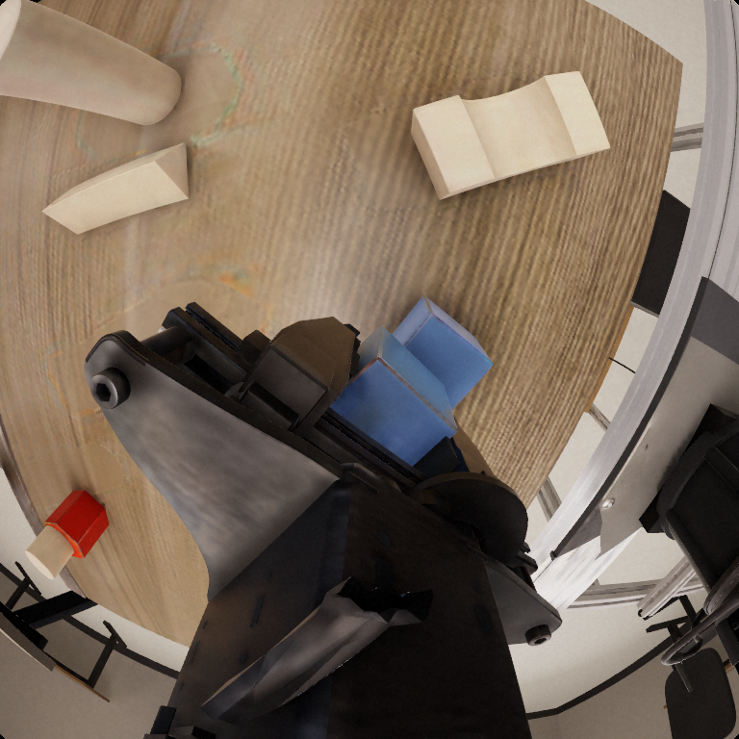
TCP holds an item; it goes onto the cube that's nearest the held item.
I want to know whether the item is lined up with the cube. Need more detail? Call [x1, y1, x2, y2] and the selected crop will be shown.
[160, 210, 500, 550]
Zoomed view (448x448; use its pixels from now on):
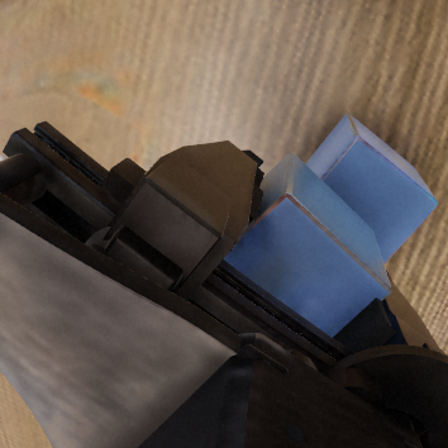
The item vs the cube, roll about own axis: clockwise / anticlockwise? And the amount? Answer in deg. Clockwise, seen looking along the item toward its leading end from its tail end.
Clockwise, 7 degrees
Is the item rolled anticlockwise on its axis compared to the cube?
No
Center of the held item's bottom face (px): (291, 230)
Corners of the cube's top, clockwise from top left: (356, 134), (443, 204), (366, 285), (280, 225)
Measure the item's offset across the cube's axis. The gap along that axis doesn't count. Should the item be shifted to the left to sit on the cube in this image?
No
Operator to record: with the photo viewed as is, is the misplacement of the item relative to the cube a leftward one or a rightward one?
Leftward
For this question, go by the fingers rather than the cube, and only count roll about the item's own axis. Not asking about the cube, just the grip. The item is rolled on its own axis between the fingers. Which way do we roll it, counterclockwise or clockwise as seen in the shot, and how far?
Counterclockwise, 5°
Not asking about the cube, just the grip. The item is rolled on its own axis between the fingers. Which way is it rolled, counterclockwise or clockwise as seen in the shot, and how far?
Clockwise, 5°
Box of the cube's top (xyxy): [280, 134, 443, 285]
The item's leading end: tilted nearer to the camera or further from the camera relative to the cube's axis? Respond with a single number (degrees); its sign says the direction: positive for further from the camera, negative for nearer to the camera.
2
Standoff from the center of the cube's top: 5.1 mm
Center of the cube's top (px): (363, 215)
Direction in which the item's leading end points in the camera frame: [0.06, -0.36, 0.93]
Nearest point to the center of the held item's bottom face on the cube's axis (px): (365, 223)
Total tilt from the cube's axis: 2 degrees
